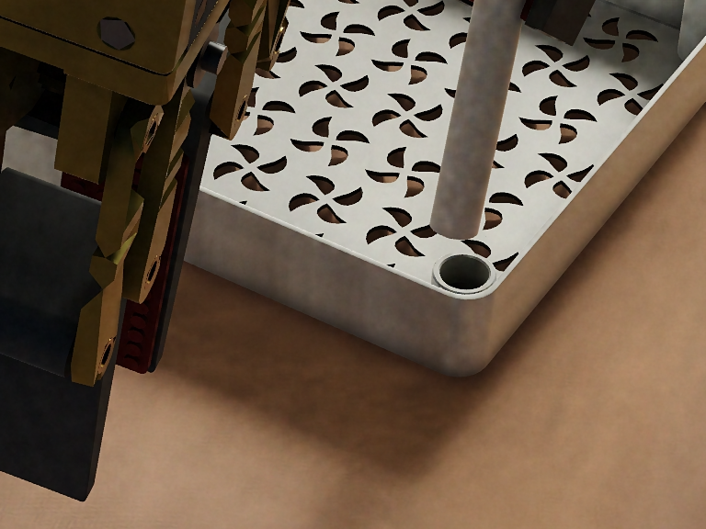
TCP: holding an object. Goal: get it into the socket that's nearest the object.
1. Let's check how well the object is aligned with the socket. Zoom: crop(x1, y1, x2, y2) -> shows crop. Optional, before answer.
crop(290, 60, 580, 350)
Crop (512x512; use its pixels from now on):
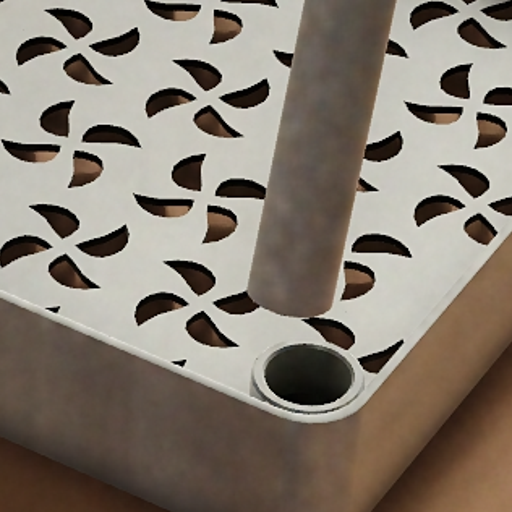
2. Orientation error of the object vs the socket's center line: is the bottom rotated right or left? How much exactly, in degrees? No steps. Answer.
left, 6°
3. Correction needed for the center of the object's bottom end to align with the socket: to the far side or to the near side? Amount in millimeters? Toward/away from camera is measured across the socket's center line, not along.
0 mm
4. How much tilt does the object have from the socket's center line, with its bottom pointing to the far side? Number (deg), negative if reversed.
-14
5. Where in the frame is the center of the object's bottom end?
(289, 297)
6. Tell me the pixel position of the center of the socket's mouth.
(308, 374)
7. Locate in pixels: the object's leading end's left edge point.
(246, 289)
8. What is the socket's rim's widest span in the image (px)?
88 px
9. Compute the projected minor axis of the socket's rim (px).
58 px
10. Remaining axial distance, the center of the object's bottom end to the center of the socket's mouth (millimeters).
14 mm
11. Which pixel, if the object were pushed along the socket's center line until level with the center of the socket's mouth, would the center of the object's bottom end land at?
(283, 371)
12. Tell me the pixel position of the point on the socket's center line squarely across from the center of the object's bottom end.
(314, 301)
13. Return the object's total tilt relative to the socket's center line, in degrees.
15°
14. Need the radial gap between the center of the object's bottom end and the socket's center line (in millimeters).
4 mm
